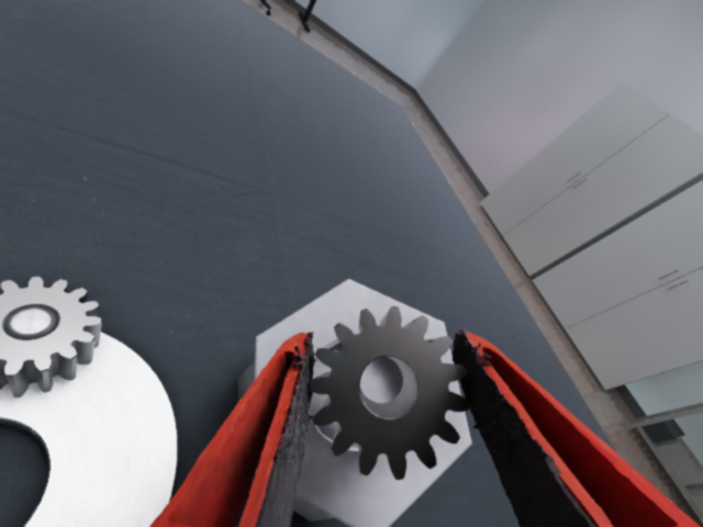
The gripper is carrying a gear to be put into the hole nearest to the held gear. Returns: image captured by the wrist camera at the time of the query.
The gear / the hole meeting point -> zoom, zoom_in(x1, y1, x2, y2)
zoom_in(250, 300, 450, 500)
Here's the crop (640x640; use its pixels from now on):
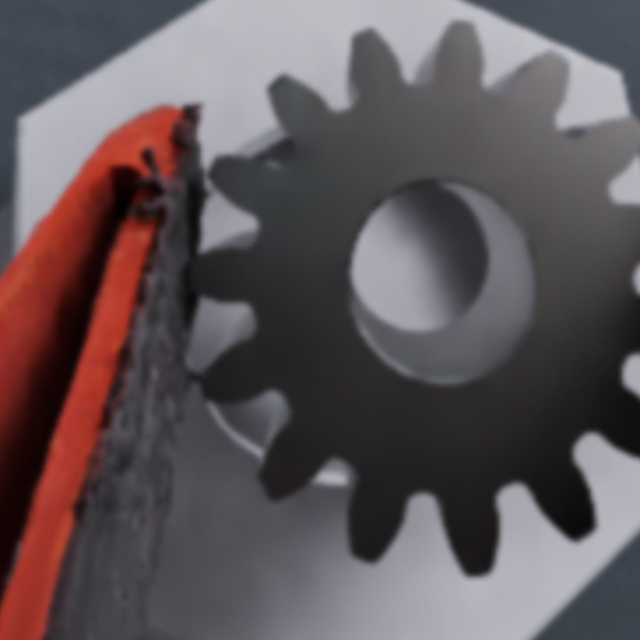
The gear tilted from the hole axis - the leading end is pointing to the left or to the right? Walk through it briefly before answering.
Leading end at (417, 253)
20 mm back along its center line: (436, 271)
If it were straight, that would be at (459, 234)
The difference has a component of 23.9 px to the left
At about 11.23 px/mm, that's 23.9 / 11.23 = 2.1 mm
Its rear end leans asin(2.1 / 20) = 6° that way, so its leading end points to the right
=> Right
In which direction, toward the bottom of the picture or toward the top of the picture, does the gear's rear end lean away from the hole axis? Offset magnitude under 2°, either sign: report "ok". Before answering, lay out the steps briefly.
Leading end at (417, 253)
20 mm back along its center line: (436, 271)
If it were straight, that would be at (459, 234)
The difference has a component of 37.5 px toward the bottom of the picture
At about 12.17 px/mm, that's 37.5 / 12.17 = 3.1 mm
Its rear end leans asin(3.1 / 20) = 9° that way, so its leading end points toward the top of the picture
=> Down
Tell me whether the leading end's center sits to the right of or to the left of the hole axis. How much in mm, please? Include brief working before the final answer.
Leading end at (417, 253), hole at (351, 283)
Gap along the axis ≈ 25.1 mm
Pushed straight in, it lands at (381, 270)
Its miss has a component of 30.8 px to the right
Scale that way ≈ 7.67 px/mm
Offset = 30.8 / 7.67 = 4.0 mm
=> Right, 4.0 mm
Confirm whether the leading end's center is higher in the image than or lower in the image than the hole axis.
Higher
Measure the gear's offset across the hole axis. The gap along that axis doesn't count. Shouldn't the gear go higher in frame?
No
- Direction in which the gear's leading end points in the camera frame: [0.01, 0.28, 0.96]
